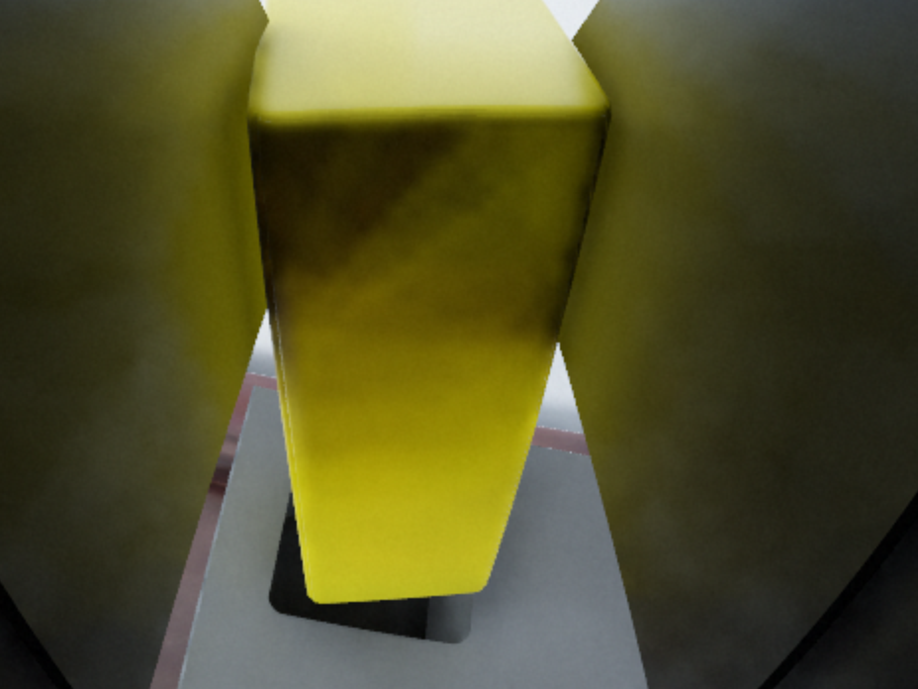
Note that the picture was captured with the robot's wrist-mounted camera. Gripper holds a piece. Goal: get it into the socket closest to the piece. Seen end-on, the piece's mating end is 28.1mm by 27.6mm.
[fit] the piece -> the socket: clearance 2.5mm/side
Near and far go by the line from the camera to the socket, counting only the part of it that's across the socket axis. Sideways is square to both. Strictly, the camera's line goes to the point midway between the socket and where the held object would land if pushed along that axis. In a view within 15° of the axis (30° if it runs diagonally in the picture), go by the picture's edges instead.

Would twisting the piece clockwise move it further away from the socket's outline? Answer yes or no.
No
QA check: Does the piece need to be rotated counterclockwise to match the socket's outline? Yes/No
No
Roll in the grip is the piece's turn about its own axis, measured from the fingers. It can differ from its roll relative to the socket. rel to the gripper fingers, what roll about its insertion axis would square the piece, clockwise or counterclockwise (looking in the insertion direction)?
clockwise
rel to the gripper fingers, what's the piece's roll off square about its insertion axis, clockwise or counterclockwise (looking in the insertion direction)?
counterclockwise
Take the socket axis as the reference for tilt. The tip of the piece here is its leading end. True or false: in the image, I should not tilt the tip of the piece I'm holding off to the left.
False
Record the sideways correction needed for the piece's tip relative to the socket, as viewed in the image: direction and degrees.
Left, 11°
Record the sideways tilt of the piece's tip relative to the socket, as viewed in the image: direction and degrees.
Right, 11°
